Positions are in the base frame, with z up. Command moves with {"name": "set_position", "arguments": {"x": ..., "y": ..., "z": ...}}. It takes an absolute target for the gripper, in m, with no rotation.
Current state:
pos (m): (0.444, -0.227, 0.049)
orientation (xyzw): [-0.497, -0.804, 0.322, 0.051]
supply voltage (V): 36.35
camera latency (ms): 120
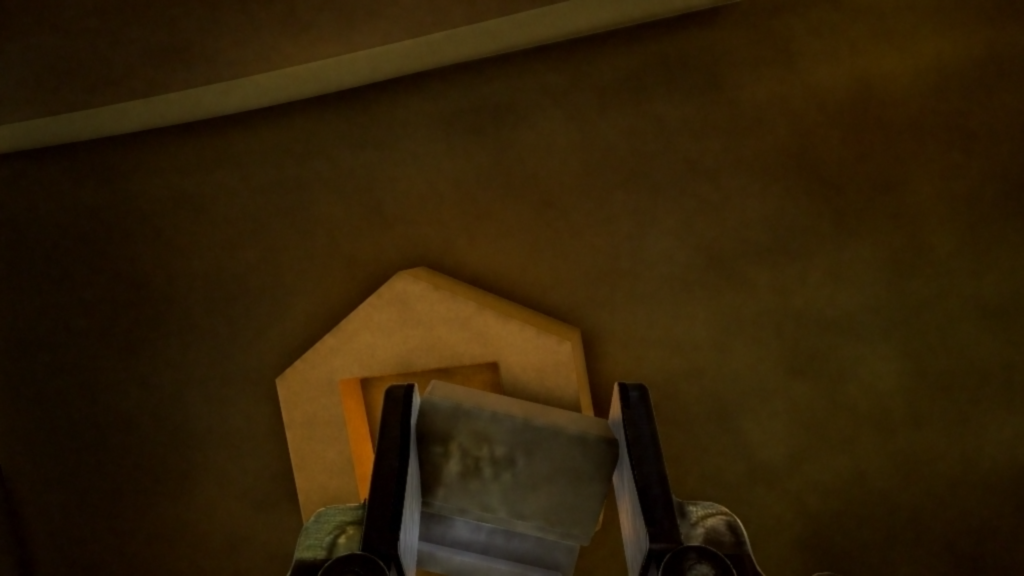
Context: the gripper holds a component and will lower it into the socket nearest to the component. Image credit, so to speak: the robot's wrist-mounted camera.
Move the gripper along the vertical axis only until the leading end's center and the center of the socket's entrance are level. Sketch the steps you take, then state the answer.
Now at (0.444, -0.227, 0.049)
Move by (0.000, 0.000, -0.010)
x: 0.444 + 0.000 = 0.444
y: -0.227 + 0.000 = -0.227
z: 0.049 - 0.010 = 0.039
Final answer: {"name": "set_position", "arguments": {"x": 0.444, "y": -0.227, "z": 0.039}}

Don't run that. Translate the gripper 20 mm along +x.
{"name": "set_position", "arguments": {"x": 0.464, "y": -0.227, "z": 0.049}}
